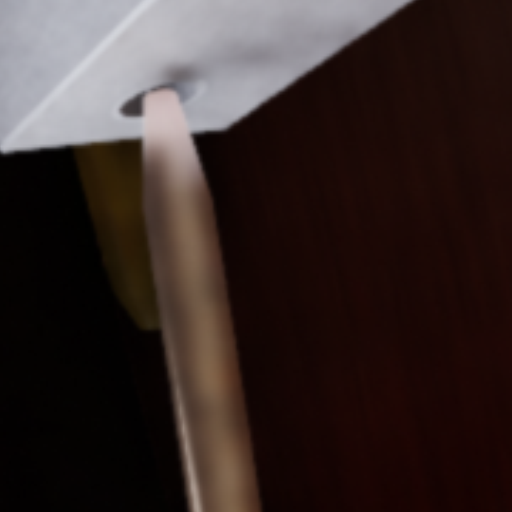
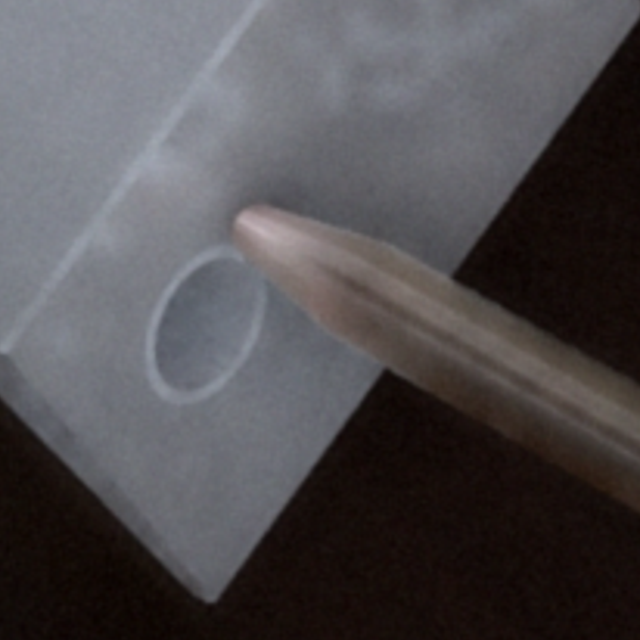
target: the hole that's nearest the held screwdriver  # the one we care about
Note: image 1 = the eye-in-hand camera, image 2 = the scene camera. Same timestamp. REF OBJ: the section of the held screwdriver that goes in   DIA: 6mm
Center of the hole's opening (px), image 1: (159, 99)
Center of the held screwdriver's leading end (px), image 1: (160, 95)
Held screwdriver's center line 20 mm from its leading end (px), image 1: (195, 316)
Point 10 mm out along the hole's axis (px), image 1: (190, 196)
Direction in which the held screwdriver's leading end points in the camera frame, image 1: [-0.15, -0.98, 0.15]
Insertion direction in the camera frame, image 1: [-0.29, -0.95, 0.14]
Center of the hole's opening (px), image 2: (205, 324)
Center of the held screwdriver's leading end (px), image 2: (252, 229)
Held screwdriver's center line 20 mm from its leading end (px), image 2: (475, 355)
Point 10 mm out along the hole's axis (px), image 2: (333, 389)
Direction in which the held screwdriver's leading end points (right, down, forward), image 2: [-0.59, -0.34, 0.73]
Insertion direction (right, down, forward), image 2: [-0.69, -0.35, 0.63]
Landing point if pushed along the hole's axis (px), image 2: (230, 218)
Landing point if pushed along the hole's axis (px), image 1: (154, 78)
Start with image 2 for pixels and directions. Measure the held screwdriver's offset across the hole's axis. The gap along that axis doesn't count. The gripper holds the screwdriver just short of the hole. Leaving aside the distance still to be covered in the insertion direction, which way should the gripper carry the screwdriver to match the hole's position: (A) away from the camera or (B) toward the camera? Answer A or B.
A
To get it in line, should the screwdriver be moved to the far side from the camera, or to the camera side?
To the far side from the camera, 2.3 mm.
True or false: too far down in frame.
False
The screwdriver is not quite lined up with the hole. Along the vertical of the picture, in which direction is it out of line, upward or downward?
Upward
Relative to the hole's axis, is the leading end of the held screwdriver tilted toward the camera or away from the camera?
Away
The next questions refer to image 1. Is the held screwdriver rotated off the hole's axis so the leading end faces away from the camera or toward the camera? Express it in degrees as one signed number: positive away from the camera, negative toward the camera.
1.2
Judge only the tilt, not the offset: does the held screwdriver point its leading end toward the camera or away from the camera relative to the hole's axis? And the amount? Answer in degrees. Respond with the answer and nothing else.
1.2° away
